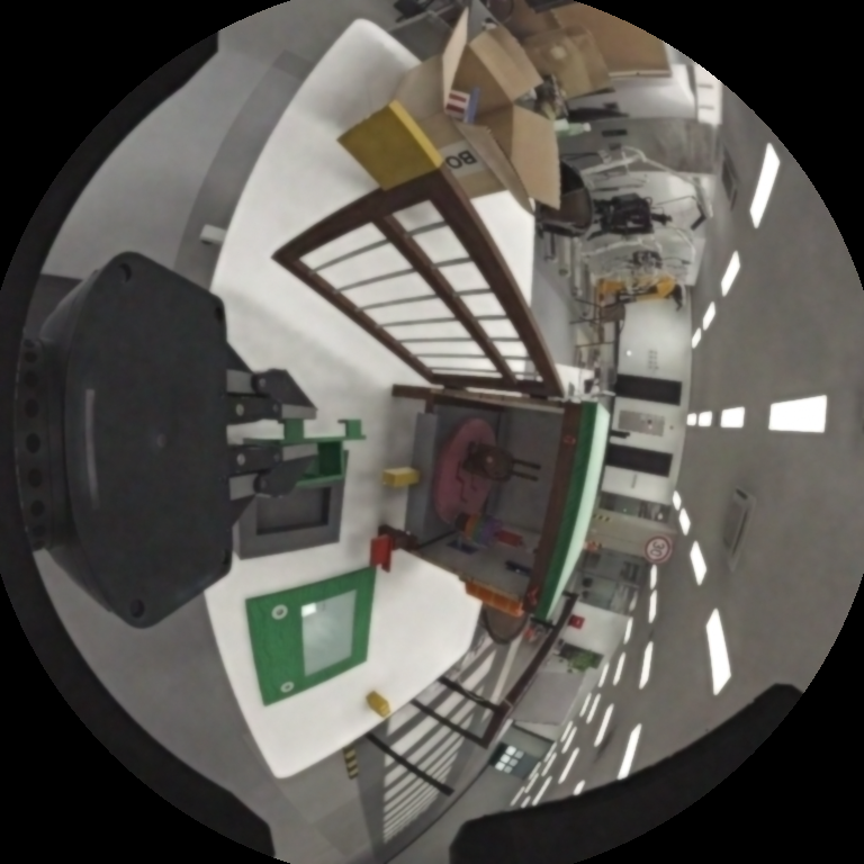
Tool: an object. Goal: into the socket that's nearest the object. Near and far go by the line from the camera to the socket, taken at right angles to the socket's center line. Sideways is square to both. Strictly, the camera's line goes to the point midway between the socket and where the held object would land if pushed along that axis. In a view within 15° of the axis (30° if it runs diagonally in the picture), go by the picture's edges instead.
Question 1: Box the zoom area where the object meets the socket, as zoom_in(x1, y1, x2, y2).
zoom_in(120, 300, 460, 640)
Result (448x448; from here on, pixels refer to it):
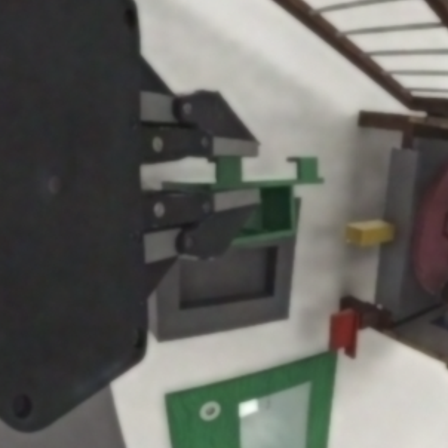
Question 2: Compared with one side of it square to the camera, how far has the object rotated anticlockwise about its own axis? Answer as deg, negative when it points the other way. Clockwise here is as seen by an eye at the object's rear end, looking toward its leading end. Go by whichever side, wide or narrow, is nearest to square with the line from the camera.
11
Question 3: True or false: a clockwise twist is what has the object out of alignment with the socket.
False
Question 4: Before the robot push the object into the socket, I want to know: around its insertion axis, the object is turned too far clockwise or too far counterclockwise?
Too far counterclockwise
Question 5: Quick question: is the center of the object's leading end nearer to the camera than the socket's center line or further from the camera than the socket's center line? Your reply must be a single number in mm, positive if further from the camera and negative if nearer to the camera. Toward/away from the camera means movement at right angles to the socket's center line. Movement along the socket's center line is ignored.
-42.7
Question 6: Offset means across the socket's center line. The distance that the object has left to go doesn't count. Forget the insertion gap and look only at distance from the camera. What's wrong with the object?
Too close to the camera.
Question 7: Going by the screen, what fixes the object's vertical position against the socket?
Bring it lower
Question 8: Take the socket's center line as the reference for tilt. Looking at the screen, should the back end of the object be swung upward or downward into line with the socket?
downward
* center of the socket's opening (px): [230, 276]
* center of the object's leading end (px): [215, 207]
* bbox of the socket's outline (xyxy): [179, 245, 278, 310]
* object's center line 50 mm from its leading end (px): [270, 214]
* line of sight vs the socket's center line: 35°
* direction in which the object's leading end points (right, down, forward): [-0.83, 0.00, 0.55]
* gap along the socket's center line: 15.1 mm
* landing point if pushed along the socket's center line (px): [204, 201]
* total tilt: 10°
